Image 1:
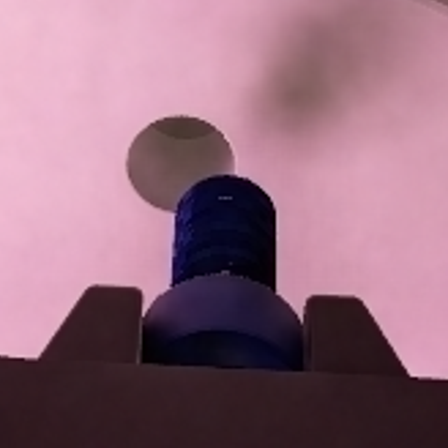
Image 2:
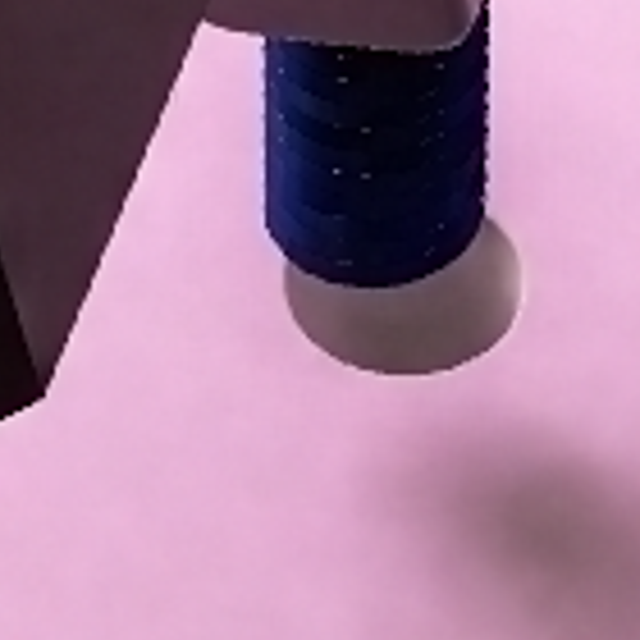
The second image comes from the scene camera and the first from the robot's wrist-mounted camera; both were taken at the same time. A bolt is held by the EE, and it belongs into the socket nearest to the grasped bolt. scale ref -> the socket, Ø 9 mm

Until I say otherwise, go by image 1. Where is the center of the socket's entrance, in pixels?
[181, 165]
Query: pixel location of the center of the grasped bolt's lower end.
[225, 215]
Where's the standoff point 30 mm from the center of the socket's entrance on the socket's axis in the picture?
[168, 349]
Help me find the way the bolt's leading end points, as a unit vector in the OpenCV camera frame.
[0.02, -0.38, 0.93]
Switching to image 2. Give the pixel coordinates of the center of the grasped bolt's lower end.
[375, 211]
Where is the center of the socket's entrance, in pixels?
[404, 280]
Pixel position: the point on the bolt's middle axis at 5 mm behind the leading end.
[376, 124]
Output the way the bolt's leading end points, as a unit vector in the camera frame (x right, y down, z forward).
[0.00, 0.61, 0.79]
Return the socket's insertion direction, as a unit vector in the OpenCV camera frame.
[0.00, 0.60, 0.80]
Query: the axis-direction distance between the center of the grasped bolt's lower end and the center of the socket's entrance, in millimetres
8.5
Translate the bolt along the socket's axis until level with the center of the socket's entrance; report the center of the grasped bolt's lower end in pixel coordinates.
[372, 355]
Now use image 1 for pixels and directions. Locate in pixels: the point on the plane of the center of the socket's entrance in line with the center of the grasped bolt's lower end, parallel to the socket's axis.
[227, 168]
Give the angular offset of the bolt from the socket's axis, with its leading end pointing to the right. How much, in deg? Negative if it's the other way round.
1
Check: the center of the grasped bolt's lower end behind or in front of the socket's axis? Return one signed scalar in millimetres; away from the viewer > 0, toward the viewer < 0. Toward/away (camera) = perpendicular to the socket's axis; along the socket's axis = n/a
0.1
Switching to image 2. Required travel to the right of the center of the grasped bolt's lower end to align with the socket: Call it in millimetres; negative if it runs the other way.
1.2
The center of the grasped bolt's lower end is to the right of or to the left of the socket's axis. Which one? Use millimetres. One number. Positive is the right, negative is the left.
-1.2
